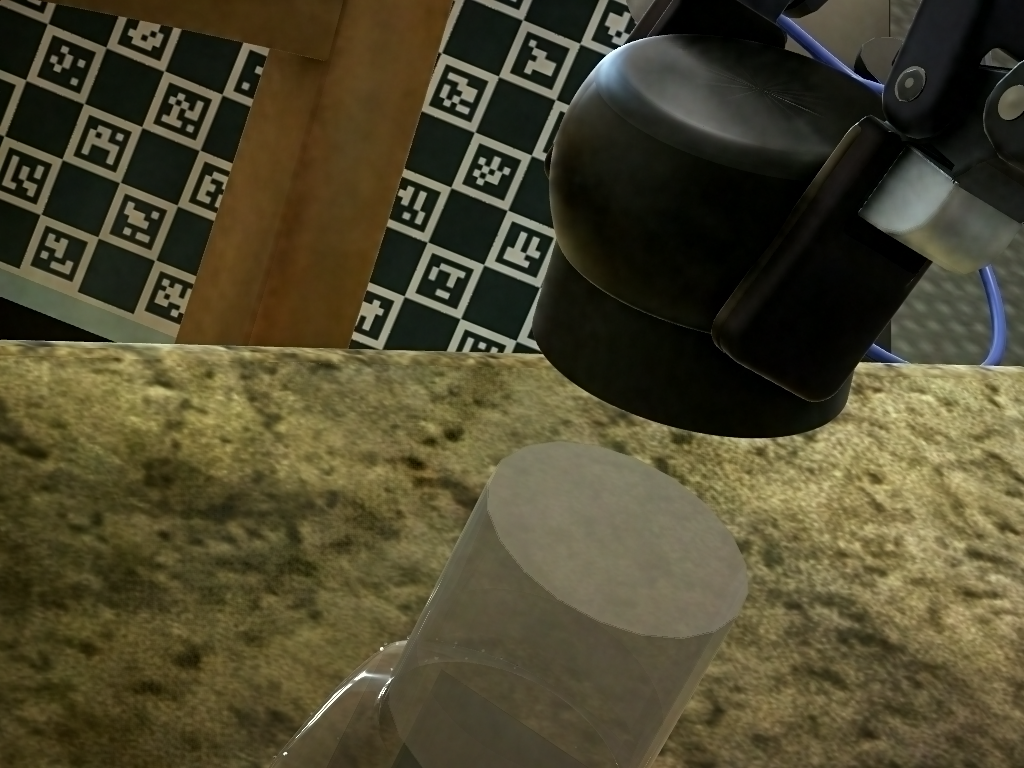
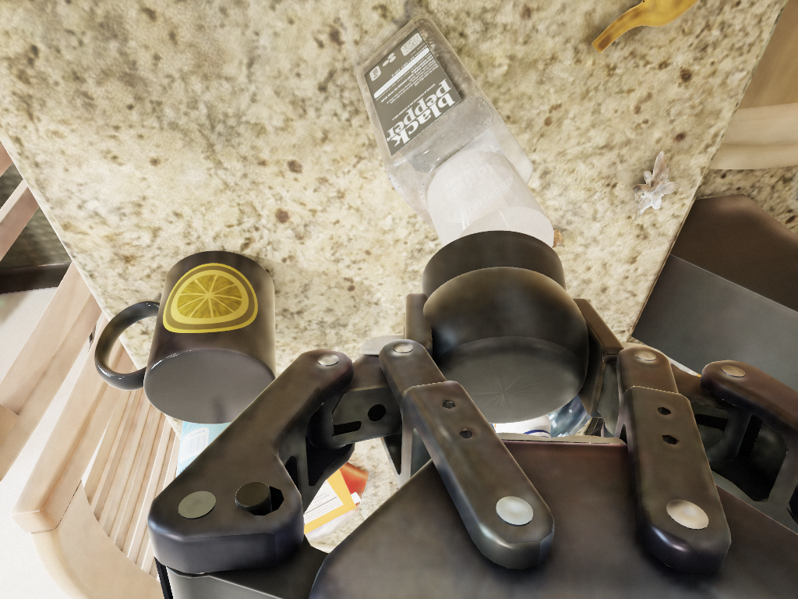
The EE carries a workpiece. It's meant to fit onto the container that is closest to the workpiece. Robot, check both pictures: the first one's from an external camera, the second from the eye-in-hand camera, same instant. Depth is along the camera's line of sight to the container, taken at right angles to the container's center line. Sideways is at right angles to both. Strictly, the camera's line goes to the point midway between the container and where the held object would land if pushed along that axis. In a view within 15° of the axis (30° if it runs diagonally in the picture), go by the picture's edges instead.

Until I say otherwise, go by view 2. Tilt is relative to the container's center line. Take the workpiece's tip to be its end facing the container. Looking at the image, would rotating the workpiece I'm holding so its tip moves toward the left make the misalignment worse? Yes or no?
No
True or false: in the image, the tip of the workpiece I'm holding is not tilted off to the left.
True
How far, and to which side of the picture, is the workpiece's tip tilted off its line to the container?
13.2° to the right
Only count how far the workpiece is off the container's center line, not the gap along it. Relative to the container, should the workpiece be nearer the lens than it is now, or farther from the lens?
Farther
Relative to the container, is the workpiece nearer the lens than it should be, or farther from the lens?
Nearer
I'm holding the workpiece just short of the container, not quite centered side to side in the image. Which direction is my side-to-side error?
Leftward.
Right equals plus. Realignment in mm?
8.2 mm
